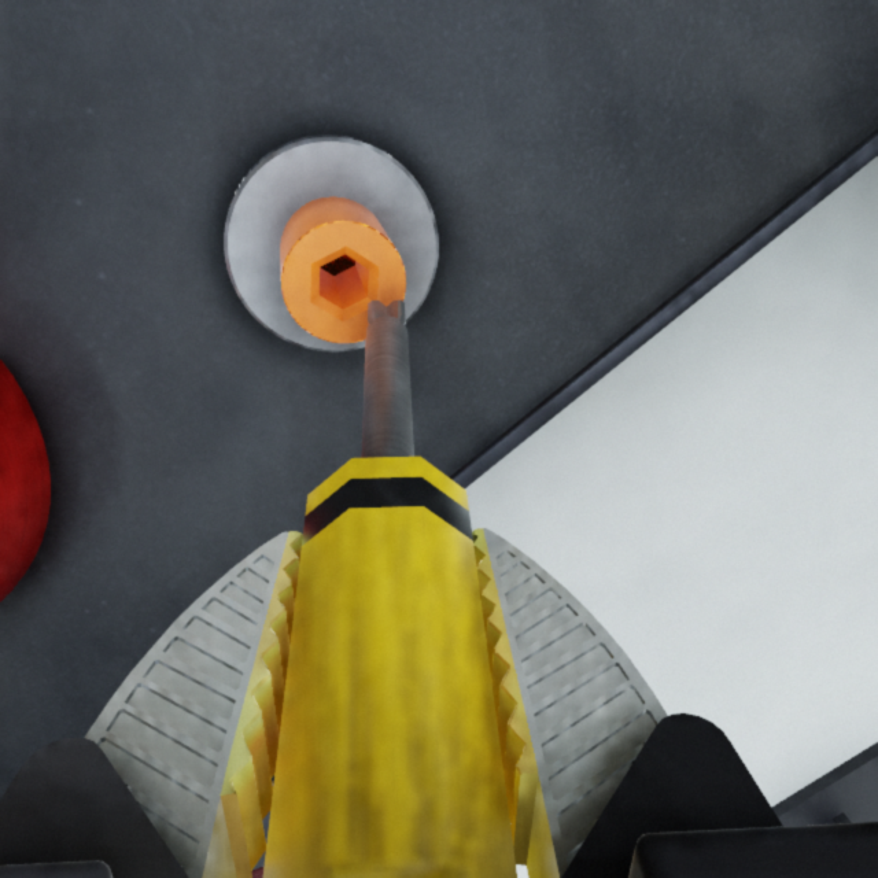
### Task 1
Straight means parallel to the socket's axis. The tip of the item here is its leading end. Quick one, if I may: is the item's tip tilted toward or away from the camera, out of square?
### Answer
Toward
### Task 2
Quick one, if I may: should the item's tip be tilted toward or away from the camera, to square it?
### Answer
Away
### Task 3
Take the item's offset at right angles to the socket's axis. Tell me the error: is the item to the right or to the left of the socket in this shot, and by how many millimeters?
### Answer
To the right, 6.6 millimeters
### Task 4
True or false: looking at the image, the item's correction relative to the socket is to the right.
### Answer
False
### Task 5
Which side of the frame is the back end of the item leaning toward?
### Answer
Left
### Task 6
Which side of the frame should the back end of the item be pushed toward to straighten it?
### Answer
Right
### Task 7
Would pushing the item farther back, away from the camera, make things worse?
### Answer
Yes
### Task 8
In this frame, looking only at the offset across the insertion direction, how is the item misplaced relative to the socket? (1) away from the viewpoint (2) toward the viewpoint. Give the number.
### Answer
1
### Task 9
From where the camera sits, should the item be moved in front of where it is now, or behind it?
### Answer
in front
